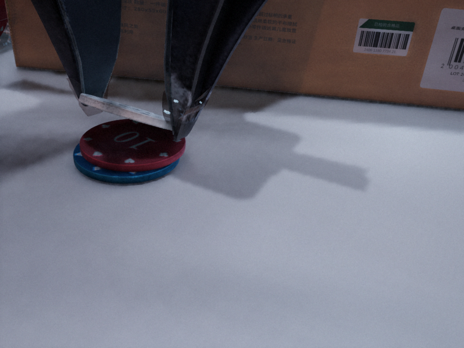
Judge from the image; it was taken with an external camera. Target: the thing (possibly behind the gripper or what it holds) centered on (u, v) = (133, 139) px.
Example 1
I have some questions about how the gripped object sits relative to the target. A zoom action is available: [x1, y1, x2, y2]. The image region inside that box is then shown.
[0, 30, 200, 230]
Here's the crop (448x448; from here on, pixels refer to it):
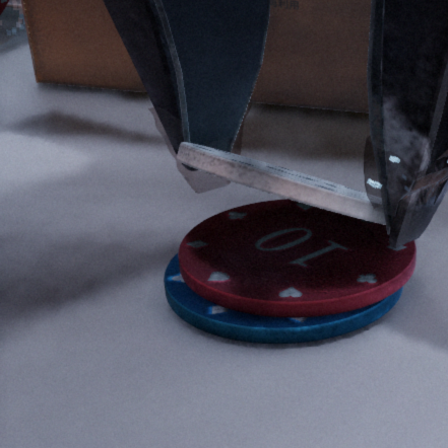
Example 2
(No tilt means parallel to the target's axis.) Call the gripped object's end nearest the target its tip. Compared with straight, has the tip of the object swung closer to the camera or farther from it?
closer
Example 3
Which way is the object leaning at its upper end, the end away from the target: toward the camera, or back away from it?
Back away from it
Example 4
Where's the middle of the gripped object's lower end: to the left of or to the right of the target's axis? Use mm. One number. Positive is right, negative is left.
0.1
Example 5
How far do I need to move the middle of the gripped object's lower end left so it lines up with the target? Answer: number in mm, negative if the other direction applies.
0.1
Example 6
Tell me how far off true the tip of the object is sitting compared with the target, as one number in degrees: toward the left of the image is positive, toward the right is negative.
18°
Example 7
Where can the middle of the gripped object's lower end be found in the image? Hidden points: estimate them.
(298, 194)
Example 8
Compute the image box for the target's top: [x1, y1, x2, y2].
[178, 197, 416, 301]
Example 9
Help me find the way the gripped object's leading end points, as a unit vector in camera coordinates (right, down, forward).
[-0.29, 0.95, 0.11]
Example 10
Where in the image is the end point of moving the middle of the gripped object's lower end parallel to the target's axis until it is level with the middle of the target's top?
(300, 243)
